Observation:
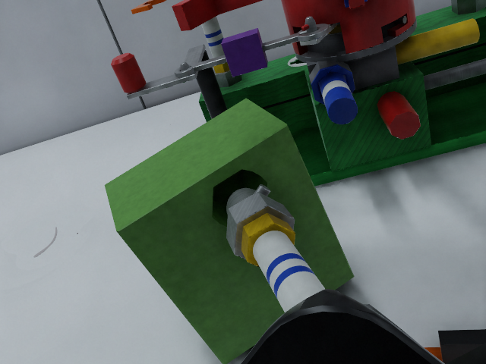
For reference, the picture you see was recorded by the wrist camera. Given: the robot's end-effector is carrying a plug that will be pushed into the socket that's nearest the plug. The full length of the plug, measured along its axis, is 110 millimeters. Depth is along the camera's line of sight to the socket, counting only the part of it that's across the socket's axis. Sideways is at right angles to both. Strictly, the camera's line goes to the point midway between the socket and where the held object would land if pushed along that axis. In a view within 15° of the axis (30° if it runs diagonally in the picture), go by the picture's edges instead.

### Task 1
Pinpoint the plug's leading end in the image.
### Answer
(243, 203)
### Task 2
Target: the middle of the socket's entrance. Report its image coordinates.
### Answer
(239, 199)
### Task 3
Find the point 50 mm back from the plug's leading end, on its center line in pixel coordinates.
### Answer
(286, 271)
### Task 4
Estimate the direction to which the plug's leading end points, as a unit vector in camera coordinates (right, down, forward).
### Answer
[-0.27, -0.39, 0.88]
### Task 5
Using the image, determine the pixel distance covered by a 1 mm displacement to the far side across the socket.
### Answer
2.0
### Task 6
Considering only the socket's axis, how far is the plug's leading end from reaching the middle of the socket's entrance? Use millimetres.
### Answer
3.2 mm
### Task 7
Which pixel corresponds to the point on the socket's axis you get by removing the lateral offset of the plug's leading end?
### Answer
(242, 203)
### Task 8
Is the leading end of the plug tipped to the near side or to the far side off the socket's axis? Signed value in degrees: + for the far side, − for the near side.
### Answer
4
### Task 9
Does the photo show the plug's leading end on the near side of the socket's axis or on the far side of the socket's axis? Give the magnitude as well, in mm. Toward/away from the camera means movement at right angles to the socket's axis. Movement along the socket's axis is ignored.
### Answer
far side, 0.3 mm
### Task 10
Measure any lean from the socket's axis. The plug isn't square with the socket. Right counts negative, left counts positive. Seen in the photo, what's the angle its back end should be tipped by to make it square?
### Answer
-4°
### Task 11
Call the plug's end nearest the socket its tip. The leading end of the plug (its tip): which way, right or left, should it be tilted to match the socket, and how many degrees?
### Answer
Left, 4°
